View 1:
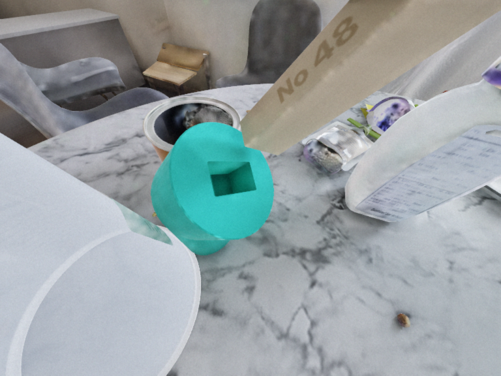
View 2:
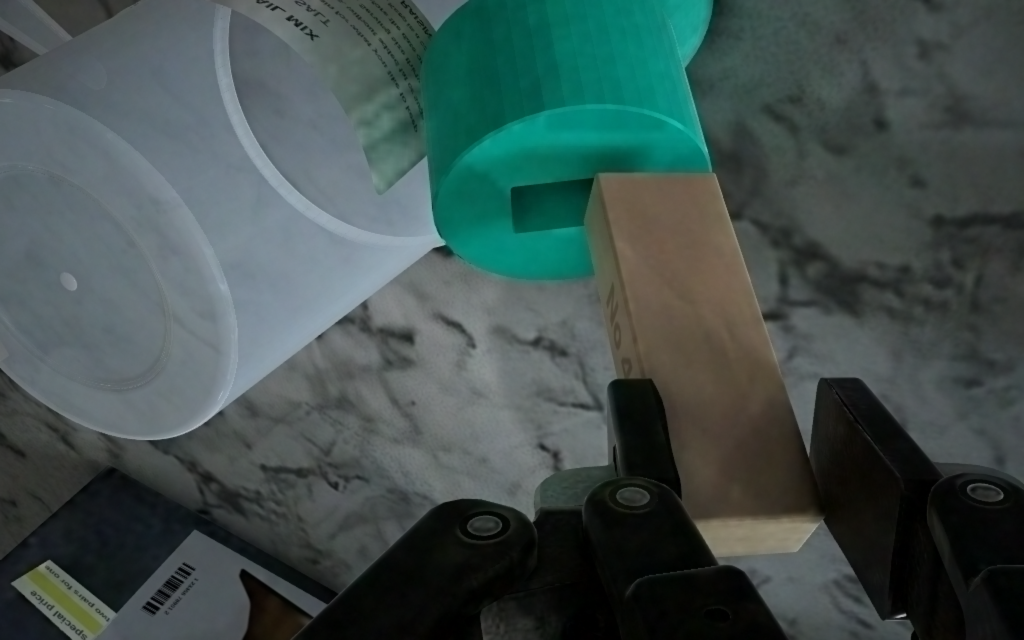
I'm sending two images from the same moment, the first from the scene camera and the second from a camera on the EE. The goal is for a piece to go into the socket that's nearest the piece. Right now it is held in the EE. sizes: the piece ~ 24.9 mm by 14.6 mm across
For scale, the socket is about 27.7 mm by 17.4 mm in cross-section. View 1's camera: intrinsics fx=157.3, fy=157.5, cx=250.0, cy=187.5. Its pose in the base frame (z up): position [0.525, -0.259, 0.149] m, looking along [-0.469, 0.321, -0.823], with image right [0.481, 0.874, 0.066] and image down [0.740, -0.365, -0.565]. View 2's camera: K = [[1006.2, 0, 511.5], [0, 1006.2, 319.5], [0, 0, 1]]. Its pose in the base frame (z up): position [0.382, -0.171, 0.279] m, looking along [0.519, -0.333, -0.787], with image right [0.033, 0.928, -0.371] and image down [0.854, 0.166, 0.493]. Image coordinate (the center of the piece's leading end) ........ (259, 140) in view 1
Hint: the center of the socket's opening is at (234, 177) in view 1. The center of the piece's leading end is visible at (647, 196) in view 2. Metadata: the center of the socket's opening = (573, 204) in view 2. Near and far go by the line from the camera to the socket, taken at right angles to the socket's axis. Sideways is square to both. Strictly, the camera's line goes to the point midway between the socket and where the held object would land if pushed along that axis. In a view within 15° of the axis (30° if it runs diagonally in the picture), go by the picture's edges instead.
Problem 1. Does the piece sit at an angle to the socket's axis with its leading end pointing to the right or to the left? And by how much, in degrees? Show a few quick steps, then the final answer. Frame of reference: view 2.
Leading end at (647, 196)
50 mm back along its center line: (703, 403)
If it were straight, that would be at (699, 416)
The difference has a component of 5.6 px to the right
At about 5.71 px/mm, that's 5.6 / 5.71 = 1.0 mm
Its back end leans asin(1.0 / 50) = 1° that way, so its leading end points to the left
Answer: 1° left
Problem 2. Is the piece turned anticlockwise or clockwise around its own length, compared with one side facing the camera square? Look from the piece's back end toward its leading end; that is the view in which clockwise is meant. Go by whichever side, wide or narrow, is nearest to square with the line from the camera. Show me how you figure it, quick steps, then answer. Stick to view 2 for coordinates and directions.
Across its leading end, its midline runs from (588, 196) to (706, 195)
Square to the camera, that would run from (589, 212) to (707, 179)
So it's rolled about 23° clockwise
Answer: clockwise
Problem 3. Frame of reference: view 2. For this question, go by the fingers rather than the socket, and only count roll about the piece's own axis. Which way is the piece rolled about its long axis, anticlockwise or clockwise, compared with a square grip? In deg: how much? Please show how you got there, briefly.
Across its leading end, its midline runs from (588, 196) to (706, 195)
Square in the fingers, that would run from (587, 202) to (707, 190)
So it's rolled about 7° clockwise
Answer: 7° clockwise
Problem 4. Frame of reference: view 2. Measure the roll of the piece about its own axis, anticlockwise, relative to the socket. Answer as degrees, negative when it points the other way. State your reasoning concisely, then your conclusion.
Across its leading end, its midline runs from (588, 196) to (706, 195)
Matched to the socket, that would run from (587, 203) to (707, 189)
So it's rolled about 9° clockwise
Answer: -9
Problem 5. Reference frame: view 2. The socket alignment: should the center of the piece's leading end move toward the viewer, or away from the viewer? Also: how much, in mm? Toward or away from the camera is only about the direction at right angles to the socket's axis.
13.8 mm away
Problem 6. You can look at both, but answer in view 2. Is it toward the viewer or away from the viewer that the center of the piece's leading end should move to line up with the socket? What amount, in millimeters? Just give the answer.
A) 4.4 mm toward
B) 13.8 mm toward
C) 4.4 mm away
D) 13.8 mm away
D
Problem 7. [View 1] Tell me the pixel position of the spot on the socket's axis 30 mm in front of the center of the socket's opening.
(278, 154)
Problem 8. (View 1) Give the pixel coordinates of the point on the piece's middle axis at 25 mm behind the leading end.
(298, 107)
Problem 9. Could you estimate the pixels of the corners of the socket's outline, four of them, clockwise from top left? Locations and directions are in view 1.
(206, 161), (249, 161), (256, 190), (214, 196)
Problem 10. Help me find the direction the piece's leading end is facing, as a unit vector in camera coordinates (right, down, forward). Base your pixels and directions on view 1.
[-0.62, 0.34, 0.71]
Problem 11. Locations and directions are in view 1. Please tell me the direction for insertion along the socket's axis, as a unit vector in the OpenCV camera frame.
[-0.64, 0.24, 0.72]
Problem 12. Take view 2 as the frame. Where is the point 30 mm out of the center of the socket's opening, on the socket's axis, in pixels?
(594, 318)
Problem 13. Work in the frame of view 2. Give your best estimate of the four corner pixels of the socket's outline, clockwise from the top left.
(510, 187), (637, 172), (631, 220), (512, 233)
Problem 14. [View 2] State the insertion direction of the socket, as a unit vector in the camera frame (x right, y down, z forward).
[-0.12, -0.85, 0.51]
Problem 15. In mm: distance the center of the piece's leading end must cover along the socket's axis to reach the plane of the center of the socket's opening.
12.2 mm
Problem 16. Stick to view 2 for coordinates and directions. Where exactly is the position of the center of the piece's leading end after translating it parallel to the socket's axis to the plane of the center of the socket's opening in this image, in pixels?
(637, 150)
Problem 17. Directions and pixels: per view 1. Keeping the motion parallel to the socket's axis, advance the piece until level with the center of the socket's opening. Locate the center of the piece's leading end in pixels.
(245, 149)
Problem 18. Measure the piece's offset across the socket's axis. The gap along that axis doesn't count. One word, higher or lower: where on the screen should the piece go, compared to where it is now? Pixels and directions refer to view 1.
lower
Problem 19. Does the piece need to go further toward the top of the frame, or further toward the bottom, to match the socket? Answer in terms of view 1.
Further toward the bottom
